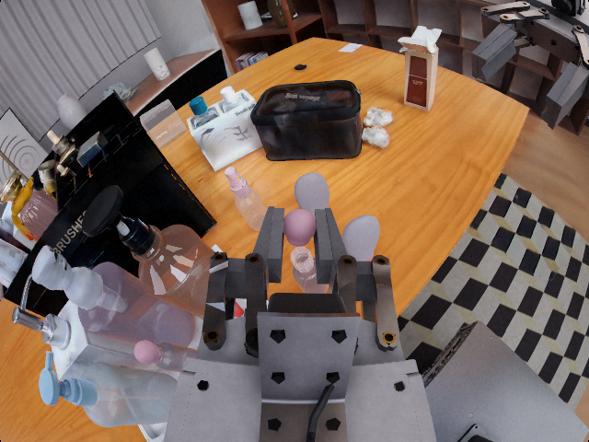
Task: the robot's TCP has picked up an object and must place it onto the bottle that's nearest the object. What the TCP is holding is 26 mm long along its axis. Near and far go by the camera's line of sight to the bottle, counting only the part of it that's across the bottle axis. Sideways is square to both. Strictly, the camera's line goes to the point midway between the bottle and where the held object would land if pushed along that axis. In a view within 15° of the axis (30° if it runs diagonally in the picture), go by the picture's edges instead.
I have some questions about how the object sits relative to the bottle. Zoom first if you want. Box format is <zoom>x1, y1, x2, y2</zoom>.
<zoom>260, 190, 360, 290</zoom>
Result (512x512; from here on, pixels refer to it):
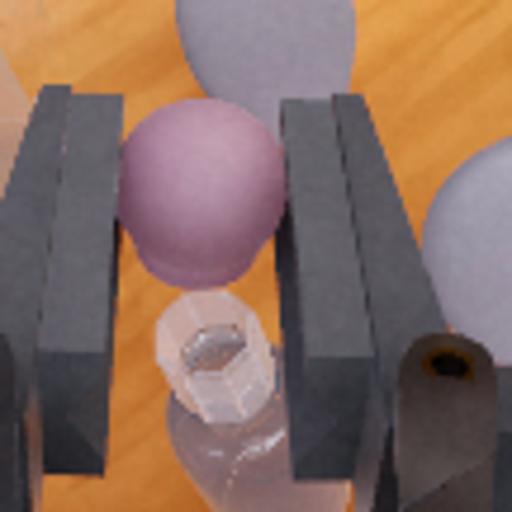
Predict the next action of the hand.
Tilt the object's rear end 16° left and 3° closer to the camera, pivoting on its bottom. Shift the object 5 mm left. Then push it straight on.
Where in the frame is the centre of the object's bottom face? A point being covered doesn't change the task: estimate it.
(196, 240)
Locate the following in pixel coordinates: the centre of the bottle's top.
(203, 333)
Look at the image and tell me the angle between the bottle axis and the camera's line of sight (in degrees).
28
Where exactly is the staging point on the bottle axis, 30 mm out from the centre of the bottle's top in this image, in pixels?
(163, 250)
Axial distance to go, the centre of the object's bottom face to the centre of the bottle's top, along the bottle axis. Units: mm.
29 mm
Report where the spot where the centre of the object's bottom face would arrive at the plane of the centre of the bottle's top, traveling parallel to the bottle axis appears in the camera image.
(232, 322)
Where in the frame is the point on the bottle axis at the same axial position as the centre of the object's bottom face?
(164, 252)
